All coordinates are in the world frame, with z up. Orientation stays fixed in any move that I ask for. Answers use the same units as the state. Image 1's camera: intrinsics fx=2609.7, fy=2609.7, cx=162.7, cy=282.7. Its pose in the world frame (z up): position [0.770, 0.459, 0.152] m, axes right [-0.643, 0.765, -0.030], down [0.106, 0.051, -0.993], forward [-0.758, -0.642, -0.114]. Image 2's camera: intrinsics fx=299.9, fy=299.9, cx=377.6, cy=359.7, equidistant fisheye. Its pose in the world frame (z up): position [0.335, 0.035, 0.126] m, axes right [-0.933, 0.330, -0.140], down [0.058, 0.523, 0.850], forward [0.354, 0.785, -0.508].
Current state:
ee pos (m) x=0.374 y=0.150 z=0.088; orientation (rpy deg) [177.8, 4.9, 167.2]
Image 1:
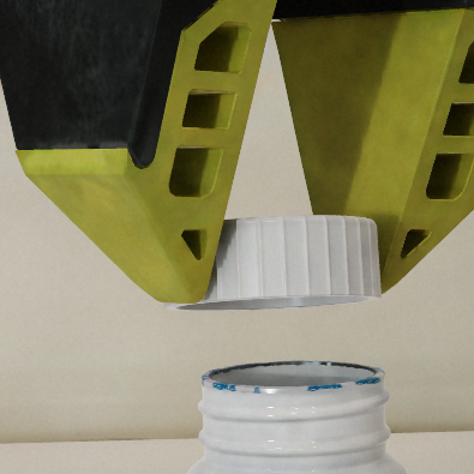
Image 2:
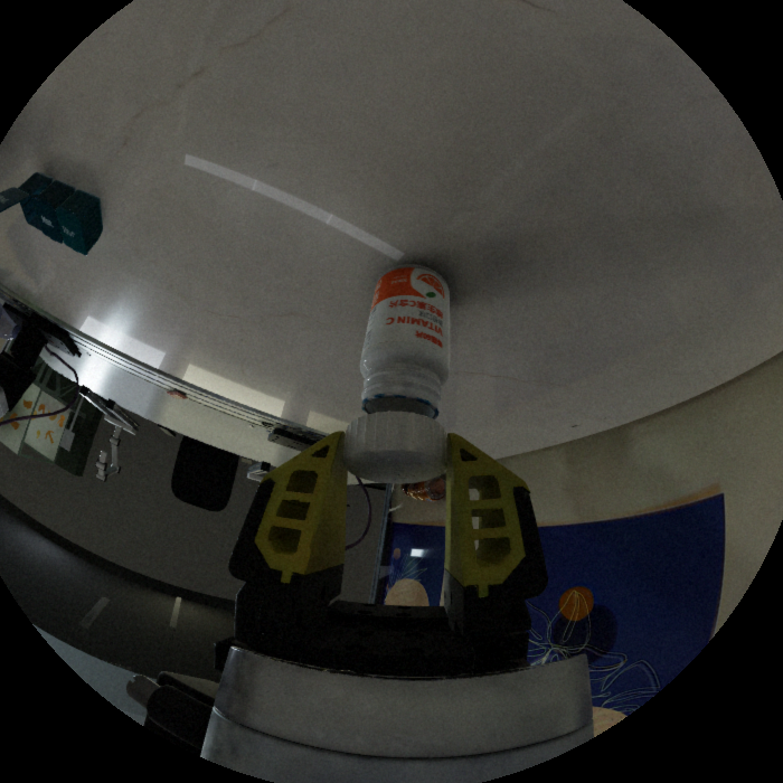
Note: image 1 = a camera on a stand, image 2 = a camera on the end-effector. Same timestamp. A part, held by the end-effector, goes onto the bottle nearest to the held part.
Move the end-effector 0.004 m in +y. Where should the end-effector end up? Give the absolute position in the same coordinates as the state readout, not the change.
x=0.374 y=0.154 z=0.088

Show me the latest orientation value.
[177.8, 4.9, 167.2]
